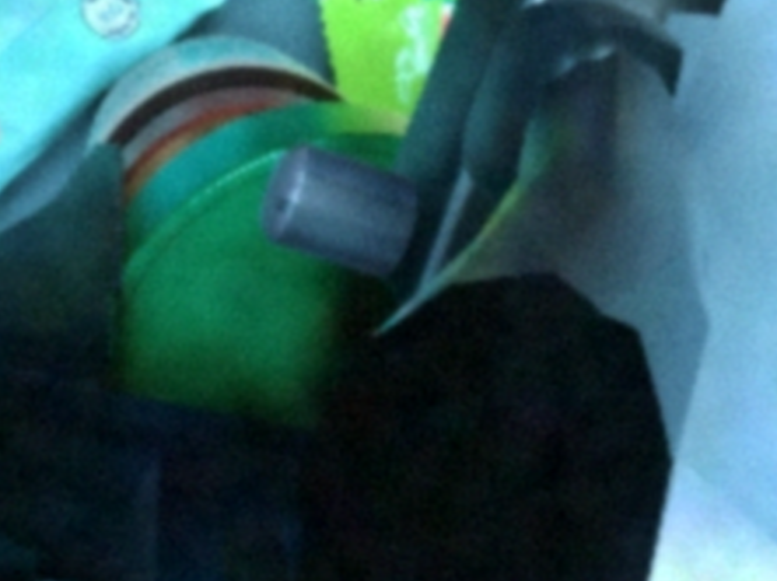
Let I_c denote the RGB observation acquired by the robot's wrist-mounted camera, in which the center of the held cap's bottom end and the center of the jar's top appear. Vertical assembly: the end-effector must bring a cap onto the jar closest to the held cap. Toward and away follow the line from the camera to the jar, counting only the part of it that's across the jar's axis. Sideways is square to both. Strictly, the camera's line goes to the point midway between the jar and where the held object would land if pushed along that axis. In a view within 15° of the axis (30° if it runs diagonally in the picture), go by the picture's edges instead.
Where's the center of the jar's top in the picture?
[259, 262]
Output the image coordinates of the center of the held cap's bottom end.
[319, 328]
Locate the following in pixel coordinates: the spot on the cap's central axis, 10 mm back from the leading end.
[335, 357]
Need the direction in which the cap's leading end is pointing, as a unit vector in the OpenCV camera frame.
[-0.23, -0.16, 0.96]
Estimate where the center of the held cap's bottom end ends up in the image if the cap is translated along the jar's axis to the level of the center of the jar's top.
[280, 249]
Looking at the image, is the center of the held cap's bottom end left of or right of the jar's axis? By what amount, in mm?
4.4 mm right
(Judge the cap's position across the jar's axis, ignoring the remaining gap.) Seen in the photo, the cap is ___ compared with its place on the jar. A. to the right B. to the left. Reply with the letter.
A
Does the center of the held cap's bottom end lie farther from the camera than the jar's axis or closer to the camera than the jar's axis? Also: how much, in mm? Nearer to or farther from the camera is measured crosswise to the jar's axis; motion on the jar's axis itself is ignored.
0.6 mm closer
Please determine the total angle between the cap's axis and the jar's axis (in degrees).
0.6
